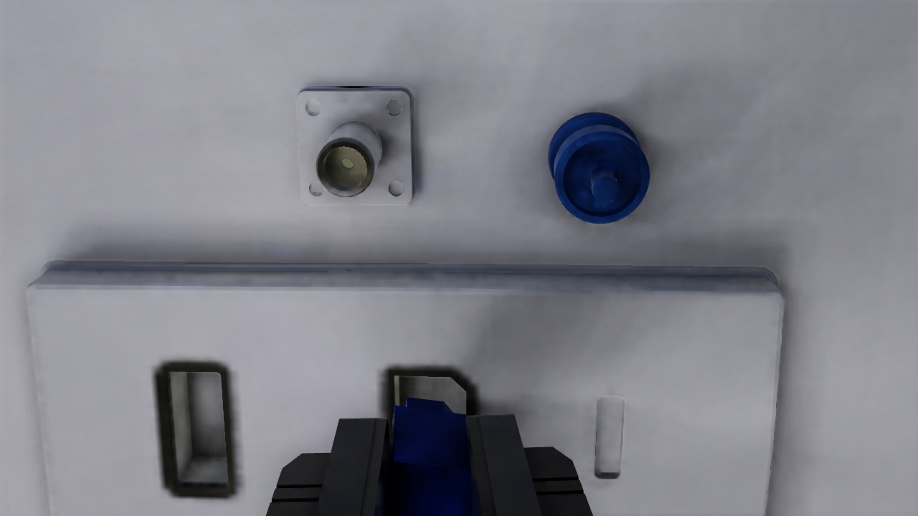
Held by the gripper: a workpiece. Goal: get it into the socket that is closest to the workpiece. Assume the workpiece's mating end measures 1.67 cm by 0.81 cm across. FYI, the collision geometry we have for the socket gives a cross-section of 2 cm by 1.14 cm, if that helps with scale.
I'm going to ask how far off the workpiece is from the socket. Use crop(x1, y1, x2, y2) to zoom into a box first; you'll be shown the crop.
crop(340, 276, 580, 516)
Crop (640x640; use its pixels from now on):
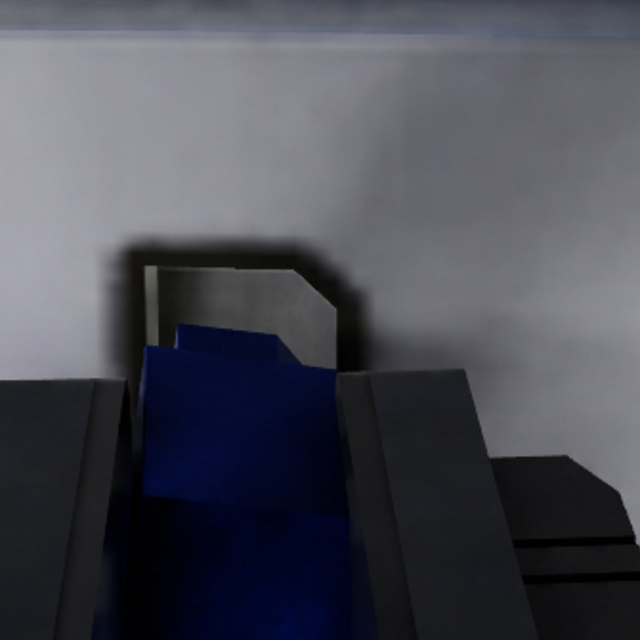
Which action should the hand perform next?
Tilt the workpiece's back end 4° left, pivoting on its leading end. Twist it 8° counterclockwise, as seen from its back end. Then slide it straight in.
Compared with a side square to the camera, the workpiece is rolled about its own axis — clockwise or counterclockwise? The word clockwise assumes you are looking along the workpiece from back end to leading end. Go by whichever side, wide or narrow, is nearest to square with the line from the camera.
Clockwise
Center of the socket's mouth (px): [241, 423]
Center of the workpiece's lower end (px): [225, 459]
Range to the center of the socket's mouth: 17.7 cm
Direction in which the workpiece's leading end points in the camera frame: [-0.05, -0.29, 0.95]
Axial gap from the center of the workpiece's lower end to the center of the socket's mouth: 4 mm
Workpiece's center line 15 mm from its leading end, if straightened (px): [210, 587]
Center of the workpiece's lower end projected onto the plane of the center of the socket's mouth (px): [228, 431]
